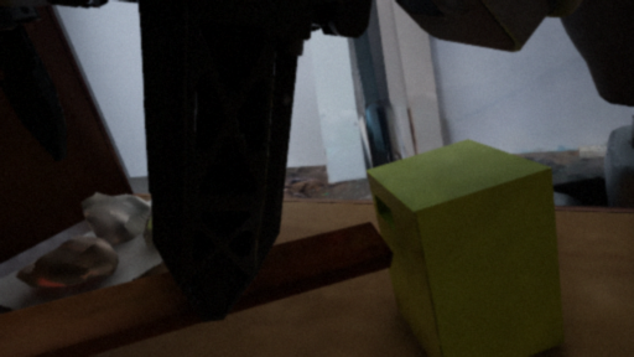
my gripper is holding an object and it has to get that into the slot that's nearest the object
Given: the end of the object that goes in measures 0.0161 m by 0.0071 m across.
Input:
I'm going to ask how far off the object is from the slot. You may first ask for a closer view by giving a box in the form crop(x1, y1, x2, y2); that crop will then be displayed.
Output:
crop(200, 87, 470, 357)
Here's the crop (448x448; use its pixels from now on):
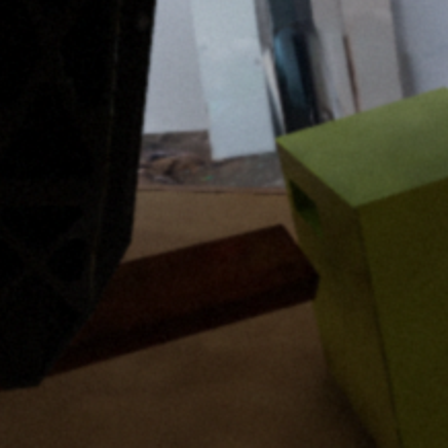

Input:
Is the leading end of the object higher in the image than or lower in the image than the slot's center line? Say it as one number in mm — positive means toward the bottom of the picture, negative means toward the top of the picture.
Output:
9.6

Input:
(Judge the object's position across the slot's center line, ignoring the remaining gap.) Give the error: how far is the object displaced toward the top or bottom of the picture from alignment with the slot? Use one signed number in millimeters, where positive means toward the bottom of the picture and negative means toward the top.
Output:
+9.6 mm

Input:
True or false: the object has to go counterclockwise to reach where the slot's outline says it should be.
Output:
True.

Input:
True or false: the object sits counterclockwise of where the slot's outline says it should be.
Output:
False.

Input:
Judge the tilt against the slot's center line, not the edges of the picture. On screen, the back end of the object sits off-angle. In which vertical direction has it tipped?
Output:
Up

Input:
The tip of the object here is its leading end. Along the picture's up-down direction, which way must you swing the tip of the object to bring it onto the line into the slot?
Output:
Upward

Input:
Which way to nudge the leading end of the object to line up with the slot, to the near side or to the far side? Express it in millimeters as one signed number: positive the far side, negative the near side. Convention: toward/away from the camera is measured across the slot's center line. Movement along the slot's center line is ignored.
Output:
0.2

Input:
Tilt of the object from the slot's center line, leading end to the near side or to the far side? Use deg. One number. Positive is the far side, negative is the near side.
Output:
14

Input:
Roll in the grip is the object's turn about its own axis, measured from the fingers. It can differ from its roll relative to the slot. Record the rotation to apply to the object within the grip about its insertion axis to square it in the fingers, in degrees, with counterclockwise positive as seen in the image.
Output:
+14°

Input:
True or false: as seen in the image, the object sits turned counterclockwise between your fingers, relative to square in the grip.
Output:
False
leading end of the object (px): (297, 260)
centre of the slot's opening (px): (305, 207)
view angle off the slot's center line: 77°
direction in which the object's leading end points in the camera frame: [0.93, -0.19, 0.33]
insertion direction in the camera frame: [0.95, -0.29, 0.10]
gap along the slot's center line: 5.0 mm
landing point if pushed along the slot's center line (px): (321, 253)
